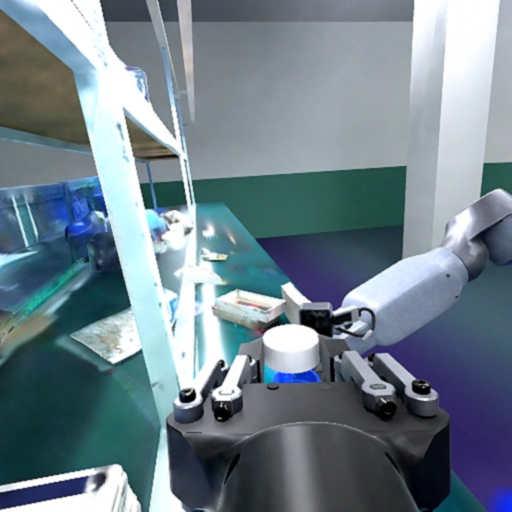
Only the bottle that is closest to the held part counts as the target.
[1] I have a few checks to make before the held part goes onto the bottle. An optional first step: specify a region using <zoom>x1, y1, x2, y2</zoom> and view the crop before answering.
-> <zoom>250, 330, 350, 430</zoom>
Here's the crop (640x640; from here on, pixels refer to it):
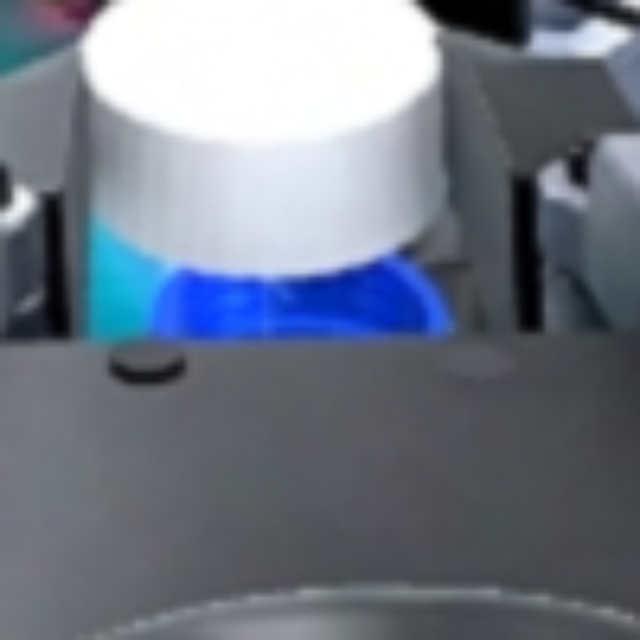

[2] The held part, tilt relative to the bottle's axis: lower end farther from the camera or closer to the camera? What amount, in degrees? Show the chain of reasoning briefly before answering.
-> Lower end at [265, 177]
10 mm back along its center line: [261, 87]
If it were straight, that would be at [262, 87]
The difference has a component of 0.7 px farther from the camera
At about 4.97 px/mm, that's 0.7 / 4.97 = 0.1 mm
Its top leans asin(0.1 / 10) = 1° that way, so its lower end points closer to the camera
Answer: 1° closer
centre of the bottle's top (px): [299, 315]
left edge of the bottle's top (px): [150, 315]
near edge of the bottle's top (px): [303, 410]
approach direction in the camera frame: [0.06, 0.97, 0.25]
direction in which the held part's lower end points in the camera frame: [0.06, 0.97, 0.23]
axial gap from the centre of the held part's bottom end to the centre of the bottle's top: 14.5 mm
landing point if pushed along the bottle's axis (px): [270, 302]
